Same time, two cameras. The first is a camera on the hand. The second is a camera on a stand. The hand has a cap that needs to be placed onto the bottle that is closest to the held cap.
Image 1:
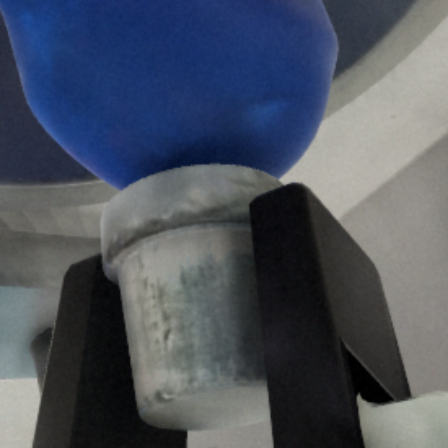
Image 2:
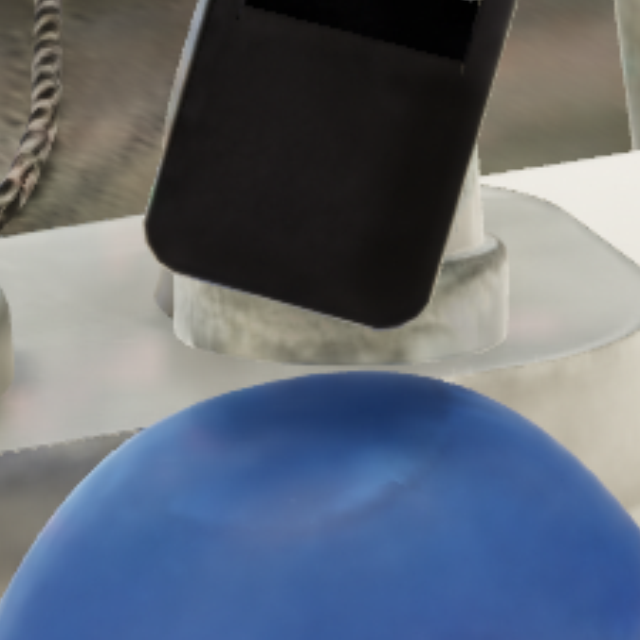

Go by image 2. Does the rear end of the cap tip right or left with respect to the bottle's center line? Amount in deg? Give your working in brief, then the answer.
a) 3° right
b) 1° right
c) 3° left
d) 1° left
Leading end at (340, 336)
10 mm back along its center line: (341, 207)
If it were straight, that would be at (334, 212)
The difference has a component of 7.6 px right
At about 13.17 px/mm, that's 7.6 / 13.17 = 0.6 mm
Its rear end leans asin(0.6 / 10) = 3° that way, so its leading end points left
Answer: a
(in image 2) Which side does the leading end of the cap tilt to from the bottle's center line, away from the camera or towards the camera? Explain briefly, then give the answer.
If it were straight, the cap would be seen about 71° from end-on
It's seen about 79° from end-on
Its rear end leans 79 - 71 = 8° away from the camera, so its leading end points towards the camera
Answer: Towards
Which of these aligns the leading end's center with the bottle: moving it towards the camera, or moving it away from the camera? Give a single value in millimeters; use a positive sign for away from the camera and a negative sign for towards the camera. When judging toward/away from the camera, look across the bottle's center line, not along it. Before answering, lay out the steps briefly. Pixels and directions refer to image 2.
Image 2: leading end at (340, 336), bottle at (343, 391)
Image 1: leading end at (196, 212), bottle at (214, 178)
Let g be the gap along the axis, d the offset away from image 2's camera, and s the offset to the right in image 2
s ≈ 0.0 mm
In image 2 it looks 4.2 mm out along the axis: 0.94 g + 0.34 d = 4.2
In image 1 it looks -3.8 mm across the axis (right is positive): -0.92 d - 0.39 s = -3.8
Solving: g = 3.0 mm, d = 4.1 mm
Answer: -4.1
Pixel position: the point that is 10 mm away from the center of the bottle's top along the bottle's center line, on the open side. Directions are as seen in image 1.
(237, 245)
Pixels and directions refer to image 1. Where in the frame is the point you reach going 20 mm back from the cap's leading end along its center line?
(217, 369)
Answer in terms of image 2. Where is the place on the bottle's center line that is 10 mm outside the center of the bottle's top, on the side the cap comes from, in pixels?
(337, 267)
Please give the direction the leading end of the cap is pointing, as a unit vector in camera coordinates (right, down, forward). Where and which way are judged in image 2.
[0.00, 0.98, 0.20]
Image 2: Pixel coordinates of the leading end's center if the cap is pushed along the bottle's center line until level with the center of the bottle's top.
(342, 373)
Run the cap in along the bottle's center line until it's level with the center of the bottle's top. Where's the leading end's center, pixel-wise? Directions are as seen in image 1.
(189, 193)
